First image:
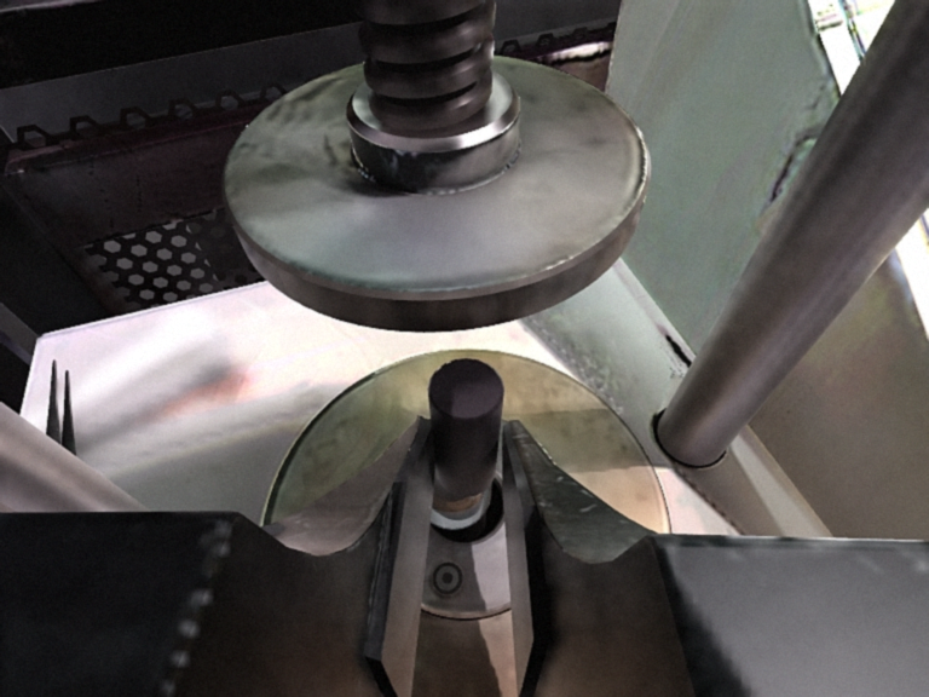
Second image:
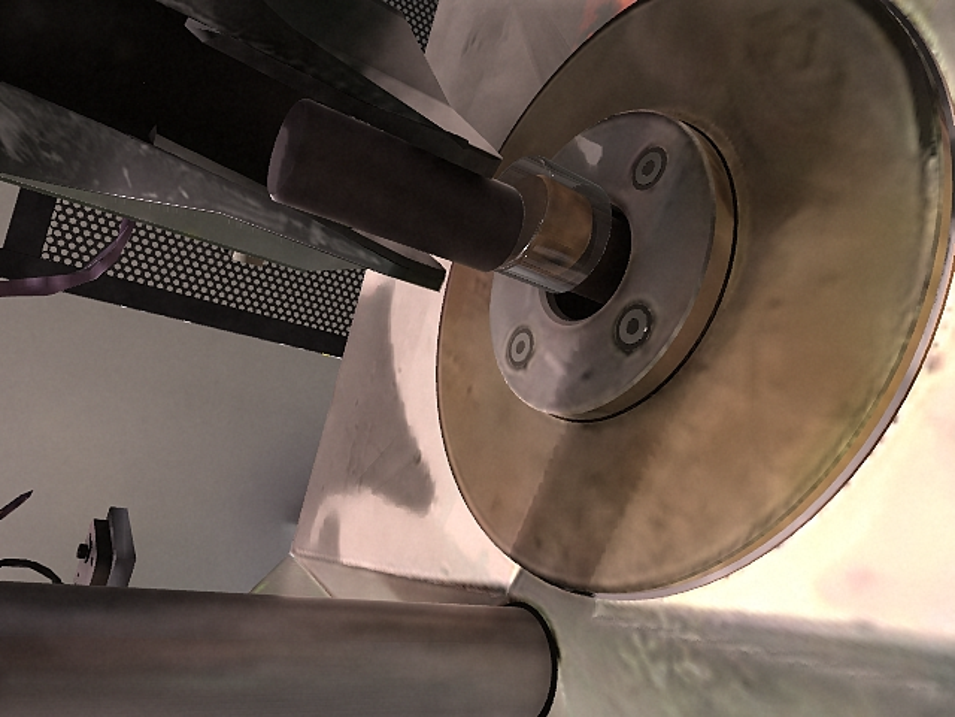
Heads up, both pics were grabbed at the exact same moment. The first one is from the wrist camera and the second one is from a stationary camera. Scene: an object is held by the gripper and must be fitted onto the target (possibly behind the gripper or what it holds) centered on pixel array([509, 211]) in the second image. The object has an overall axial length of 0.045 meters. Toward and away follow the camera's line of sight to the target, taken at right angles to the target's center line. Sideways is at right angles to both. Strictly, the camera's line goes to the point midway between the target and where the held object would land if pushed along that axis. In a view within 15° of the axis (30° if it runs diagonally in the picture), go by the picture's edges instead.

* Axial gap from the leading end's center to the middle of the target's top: 1 mm
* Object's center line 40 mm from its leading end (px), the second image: [312, 159]
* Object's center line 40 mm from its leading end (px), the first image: [466, 398]
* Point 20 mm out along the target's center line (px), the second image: [425, 174]
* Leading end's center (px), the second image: [498, 230]
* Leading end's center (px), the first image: [465, 469]
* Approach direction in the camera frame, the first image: [0.02, 0.61, 0.79]
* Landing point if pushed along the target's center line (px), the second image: [500, 231]
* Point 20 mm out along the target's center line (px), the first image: [448, 439]

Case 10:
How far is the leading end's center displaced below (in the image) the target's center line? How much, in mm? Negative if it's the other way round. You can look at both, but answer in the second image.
4

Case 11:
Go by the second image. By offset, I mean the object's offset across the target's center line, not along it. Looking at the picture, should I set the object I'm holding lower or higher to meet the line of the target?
higher

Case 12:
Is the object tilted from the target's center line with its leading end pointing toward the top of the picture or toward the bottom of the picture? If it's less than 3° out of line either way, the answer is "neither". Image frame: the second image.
neither

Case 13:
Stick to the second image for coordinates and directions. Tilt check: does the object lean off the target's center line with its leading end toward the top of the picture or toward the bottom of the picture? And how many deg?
Up, 1°
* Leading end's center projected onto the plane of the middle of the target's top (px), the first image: [465, 470]
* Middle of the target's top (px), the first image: [451, 470]
